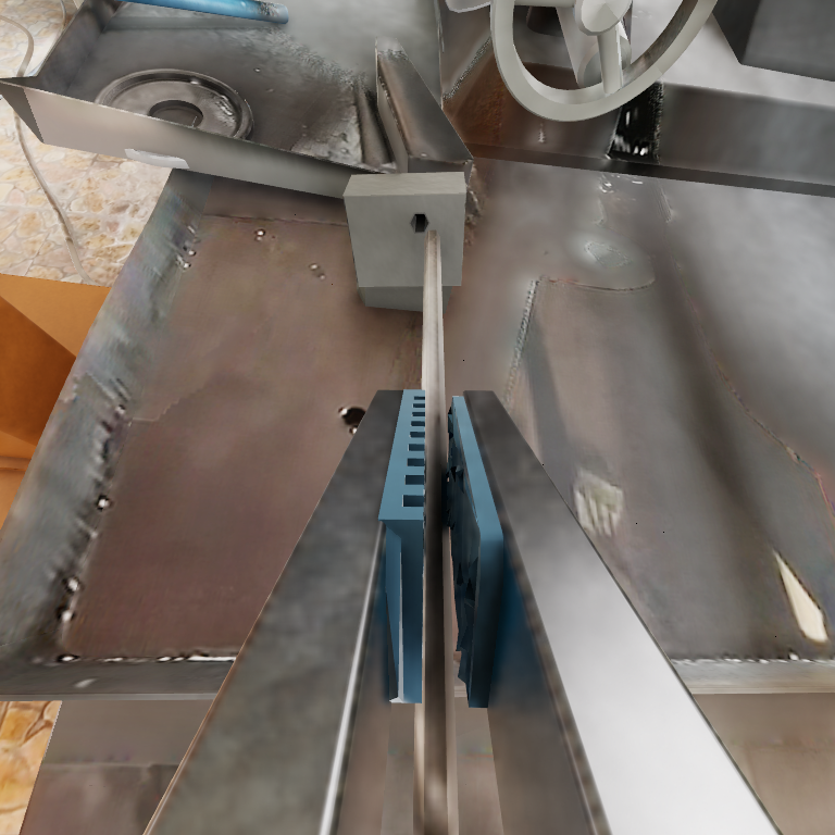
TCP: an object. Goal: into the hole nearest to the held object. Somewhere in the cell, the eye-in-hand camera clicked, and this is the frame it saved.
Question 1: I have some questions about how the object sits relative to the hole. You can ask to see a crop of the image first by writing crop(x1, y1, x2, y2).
crop(380, 170, 490, 280)
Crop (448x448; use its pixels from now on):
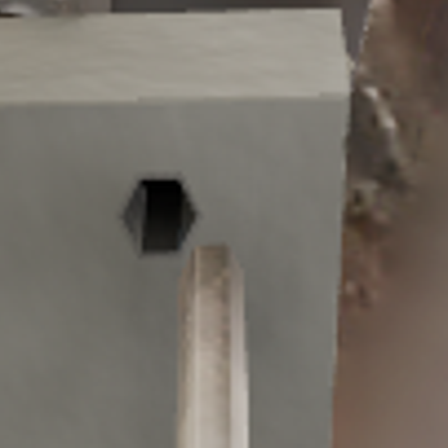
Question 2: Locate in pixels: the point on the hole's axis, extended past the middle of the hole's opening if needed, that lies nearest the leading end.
(154, 281)
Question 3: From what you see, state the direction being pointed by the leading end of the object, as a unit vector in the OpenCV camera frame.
[0.02, -0.78, 0.63]
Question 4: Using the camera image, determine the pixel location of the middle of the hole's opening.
(159, 216)
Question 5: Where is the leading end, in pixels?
(211, 273)
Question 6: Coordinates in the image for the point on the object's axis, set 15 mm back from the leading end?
(211, 360)
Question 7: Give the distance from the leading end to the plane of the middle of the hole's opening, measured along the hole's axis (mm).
13.5 mm
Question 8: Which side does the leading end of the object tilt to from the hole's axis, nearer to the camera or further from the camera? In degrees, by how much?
nearer, 1 degree
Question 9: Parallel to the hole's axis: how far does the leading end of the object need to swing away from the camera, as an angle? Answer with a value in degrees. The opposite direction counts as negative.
1
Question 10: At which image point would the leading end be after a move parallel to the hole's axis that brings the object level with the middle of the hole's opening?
(213, 208)
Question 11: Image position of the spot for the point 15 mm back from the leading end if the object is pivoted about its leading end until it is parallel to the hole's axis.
(208, 355)
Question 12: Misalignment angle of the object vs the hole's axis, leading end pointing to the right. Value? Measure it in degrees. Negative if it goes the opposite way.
-1
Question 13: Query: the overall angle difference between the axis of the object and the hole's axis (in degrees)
2 degrees
